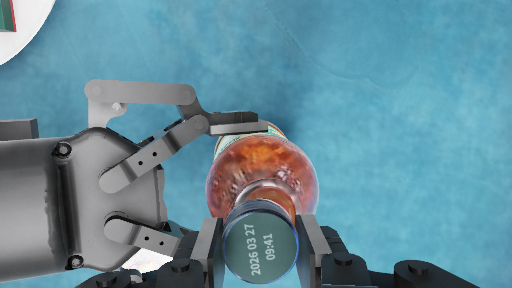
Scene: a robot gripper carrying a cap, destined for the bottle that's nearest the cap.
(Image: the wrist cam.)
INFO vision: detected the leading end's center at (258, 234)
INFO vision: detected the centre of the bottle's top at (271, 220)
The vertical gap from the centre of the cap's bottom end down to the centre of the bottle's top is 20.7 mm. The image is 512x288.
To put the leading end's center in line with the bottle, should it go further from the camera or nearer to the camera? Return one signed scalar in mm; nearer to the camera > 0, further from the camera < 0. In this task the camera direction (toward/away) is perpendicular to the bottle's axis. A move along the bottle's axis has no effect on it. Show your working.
Leading end at (258, 234), bottle at (271, 220)
Gap along the axis ≈ 20.7 mm
Pushed straight on, it lands at (256, 217)
Its miss has a component of 5.8 px nearer to the camera
Scale that way ≈ 2.17 px/mm
Offset = 5.8 / 2.17 = 2.7 mm
So: -2.7
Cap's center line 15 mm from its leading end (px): (260, 247)
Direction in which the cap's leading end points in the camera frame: [-0.04, -0.10, 0.99]
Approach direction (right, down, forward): [-0.04, -0.13, 0.99]
